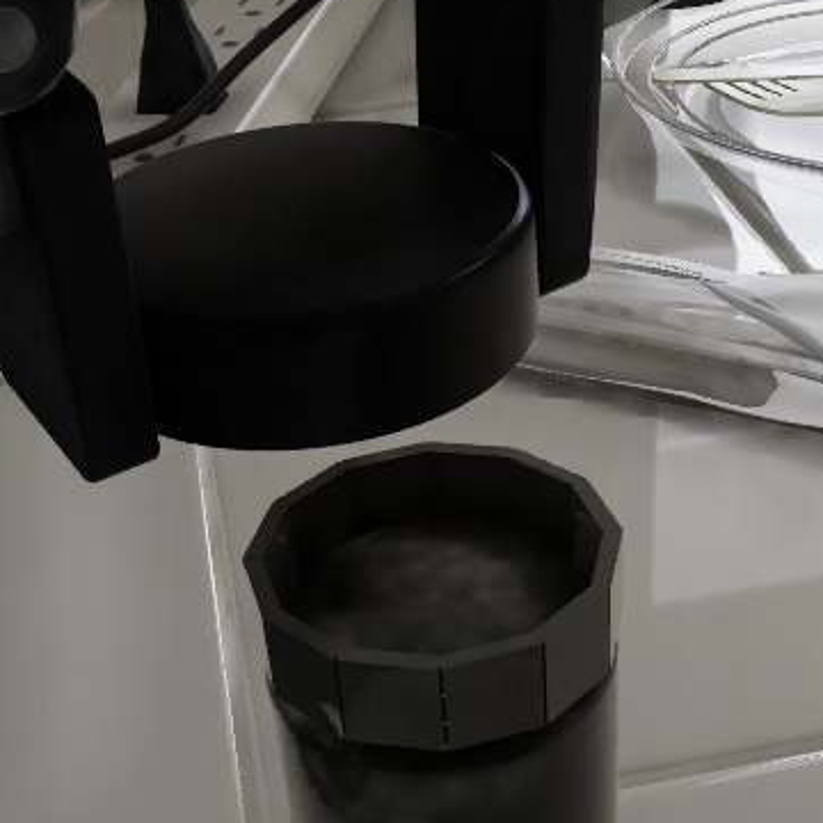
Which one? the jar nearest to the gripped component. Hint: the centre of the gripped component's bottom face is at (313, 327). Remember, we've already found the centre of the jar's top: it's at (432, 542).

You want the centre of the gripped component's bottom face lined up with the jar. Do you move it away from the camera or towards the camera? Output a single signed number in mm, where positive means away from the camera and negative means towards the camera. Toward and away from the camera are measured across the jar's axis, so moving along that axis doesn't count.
-8.0

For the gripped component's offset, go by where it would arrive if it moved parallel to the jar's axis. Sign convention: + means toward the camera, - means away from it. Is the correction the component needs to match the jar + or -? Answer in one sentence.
The correction is +.

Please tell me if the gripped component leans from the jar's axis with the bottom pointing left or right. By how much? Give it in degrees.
1° right
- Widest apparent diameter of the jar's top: 380 px
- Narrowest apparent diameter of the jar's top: 230 px
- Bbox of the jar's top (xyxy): [242, 439, 621, 669]
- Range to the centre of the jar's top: 16.1 cm
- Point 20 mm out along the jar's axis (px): (419, 377)
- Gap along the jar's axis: 22.2 mm
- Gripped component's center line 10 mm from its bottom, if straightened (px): (302, 236)
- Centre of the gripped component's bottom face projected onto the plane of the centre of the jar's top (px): (335, 507)
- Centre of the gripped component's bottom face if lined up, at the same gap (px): (417, 358)
